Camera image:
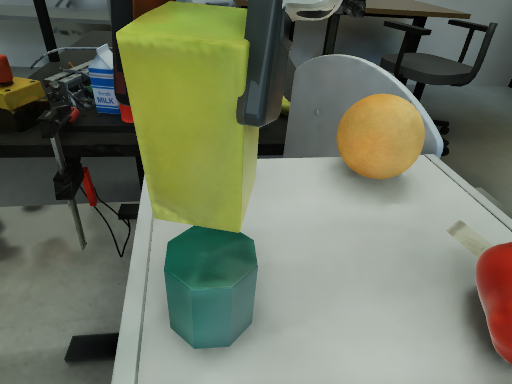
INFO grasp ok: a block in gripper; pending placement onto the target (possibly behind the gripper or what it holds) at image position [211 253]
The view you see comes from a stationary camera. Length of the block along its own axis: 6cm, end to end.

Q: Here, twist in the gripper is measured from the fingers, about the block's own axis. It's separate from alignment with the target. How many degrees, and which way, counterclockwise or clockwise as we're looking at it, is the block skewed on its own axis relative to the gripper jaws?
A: 6 degrees counterclockwise

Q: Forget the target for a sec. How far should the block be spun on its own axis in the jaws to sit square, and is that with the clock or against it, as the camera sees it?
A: 6 degrees with the clock

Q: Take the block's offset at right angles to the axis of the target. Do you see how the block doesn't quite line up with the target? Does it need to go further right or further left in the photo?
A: It needs to go further right.

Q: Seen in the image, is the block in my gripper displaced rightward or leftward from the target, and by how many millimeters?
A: Leftward, 1.2 mm

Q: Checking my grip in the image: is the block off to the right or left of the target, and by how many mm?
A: Left, 1.2 mm

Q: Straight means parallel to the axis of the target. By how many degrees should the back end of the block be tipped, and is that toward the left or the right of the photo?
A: 2°, toward the right.

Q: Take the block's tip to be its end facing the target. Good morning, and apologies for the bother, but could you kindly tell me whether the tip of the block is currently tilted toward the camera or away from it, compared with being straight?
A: Away

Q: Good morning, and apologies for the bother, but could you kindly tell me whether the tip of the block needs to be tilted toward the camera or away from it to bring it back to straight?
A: Toward

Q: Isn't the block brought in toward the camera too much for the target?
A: Yes

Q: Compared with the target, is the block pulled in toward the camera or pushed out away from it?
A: Pulled in
